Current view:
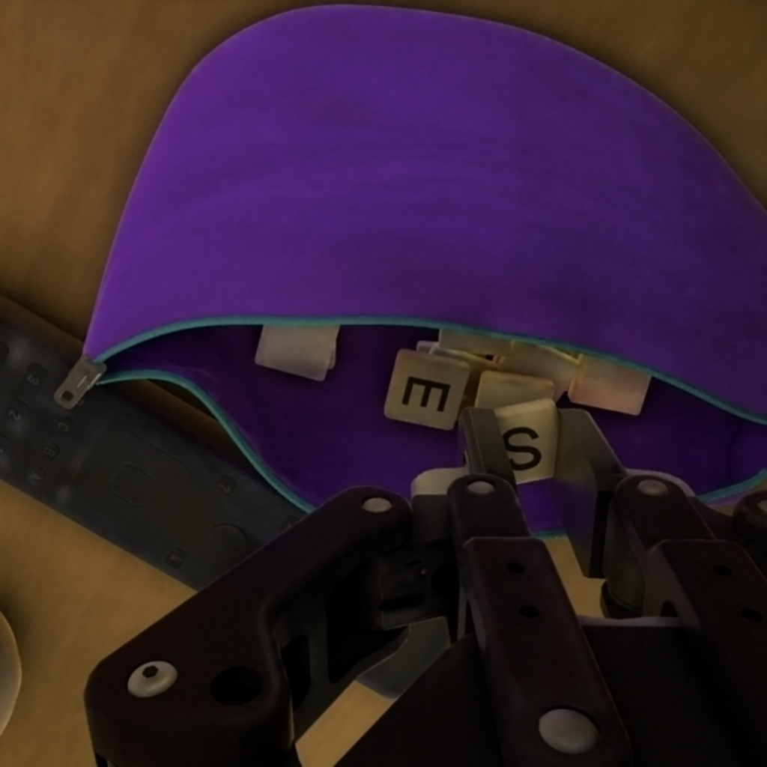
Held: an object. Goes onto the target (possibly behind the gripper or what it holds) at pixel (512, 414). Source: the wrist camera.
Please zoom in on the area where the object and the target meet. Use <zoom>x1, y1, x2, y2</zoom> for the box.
<zoom>410, 270, 620, 480</zoom>
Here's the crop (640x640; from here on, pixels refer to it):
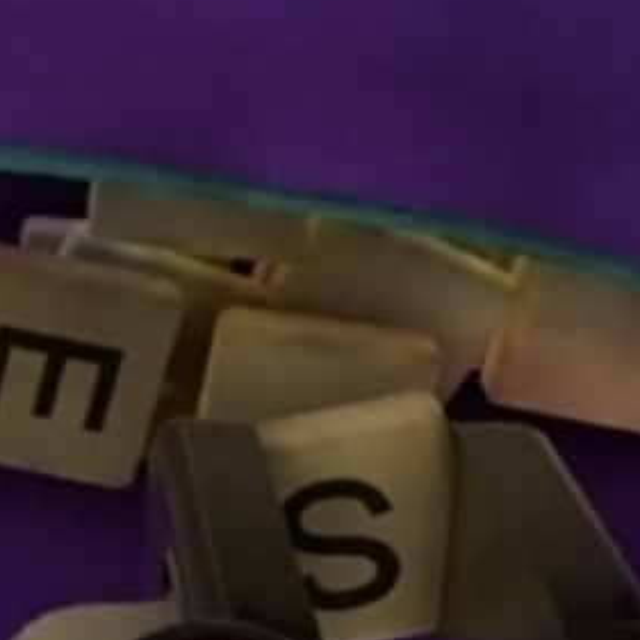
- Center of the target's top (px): (312, 439)
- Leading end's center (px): (330, 516)
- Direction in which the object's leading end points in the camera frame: [0.01, -0.40, 0.91]
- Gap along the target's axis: 18.5 mm
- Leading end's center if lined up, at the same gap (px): (344, 550)
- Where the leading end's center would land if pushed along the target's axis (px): (299, 407)
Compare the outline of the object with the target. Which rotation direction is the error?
Counterclockwise
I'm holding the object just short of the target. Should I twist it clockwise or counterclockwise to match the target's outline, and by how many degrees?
Clockwise, 21 degrees.
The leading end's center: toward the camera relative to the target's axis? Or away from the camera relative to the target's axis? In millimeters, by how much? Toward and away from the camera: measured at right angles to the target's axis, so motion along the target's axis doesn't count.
Toward, 3.2 mm
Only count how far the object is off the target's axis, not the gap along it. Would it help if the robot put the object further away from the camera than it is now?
Yes
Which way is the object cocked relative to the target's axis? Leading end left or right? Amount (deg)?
Left, 1°
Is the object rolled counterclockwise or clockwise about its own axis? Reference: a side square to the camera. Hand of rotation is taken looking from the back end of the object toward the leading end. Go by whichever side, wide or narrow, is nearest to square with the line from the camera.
Clockwise
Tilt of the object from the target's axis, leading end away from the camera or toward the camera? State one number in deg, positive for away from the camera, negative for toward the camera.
1
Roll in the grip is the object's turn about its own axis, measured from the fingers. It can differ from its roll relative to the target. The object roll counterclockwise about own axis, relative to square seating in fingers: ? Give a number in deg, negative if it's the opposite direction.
14
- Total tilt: 2°
